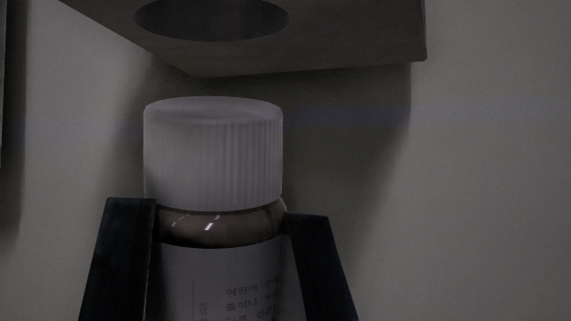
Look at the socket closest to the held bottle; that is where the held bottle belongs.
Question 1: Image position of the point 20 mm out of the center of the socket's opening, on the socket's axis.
[214, 149]
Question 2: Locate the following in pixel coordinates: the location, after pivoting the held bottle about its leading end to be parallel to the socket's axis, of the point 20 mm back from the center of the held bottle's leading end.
[215, 237]
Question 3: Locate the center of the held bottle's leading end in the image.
[214, 105]
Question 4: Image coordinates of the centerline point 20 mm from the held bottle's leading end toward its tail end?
[213, 229]
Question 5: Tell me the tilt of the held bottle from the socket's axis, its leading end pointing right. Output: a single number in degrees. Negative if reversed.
1
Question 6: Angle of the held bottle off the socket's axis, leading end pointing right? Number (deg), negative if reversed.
1
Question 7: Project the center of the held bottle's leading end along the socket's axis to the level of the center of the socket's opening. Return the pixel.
[212, 20]
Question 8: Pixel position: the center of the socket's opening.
[212, 20]
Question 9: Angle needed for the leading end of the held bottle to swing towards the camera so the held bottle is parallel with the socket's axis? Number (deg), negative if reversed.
-20
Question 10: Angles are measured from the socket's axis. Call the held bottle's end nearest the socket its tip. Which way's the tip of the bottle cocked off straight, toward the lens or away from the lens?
Toward
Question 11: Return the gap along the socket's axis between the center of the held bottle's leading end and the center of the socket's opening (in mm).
13.3
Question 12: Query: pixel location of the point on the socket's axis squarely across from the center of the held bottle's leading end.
[213, 105]
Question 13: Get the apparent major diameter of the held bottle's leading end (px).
140
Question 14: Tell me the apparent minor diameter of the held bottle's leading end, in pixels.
24
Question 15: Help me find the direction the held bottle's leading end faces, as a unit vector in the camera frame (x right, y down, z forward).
[0.03, -0.97, -0.25]
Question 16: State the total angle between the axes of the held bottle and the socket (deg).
20
